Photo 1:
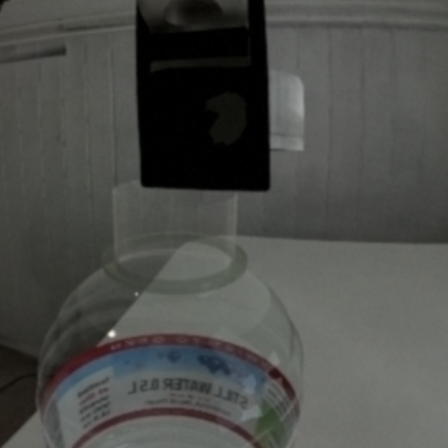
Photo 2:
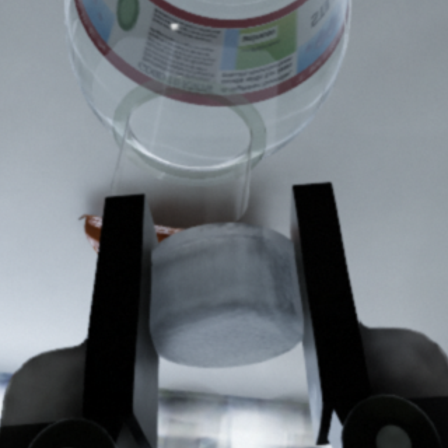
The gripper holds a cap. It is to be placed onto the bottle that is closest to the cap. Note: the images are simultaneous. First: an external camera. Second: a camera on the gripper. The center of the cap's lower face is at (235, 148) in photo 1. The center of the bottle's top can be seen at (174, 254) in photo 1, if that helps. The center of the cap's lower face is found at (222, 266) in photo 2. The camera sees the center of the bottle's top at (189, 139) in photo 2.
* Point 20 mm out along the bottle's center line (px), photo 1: (175, 157)
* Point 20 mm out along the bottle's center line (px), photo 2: (175, 226)
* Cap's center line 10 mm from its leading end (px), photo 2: (226, 316)
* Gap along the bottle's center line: 21 mm
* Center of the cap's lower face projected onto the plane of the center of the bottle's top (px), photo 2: (231, 178)
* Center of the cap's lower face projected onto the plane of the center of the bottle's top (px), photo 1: (232, 243)

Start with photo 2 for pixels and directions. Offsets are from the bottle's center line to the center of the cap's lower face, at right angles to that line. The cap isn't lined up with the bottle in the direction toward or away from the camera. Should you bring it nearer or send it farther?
Nearer

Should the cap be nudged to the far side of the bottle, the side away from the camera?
No

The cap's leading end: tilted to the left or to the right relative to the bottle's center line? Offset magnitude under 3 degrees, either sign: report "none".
Left

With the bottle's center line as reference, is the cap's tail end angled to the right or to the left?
Right

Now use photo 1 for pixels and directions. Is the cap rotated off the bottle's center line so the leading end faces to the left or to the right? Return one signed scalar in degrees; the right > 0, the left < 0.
-1.3

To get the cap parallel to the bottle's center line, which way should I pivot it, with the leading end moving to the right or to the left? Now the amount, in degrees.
Right, 1.3 degrees

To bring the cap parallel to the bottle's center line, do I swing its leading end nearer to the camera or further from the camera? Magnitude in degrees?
Further, 8.4 degrees
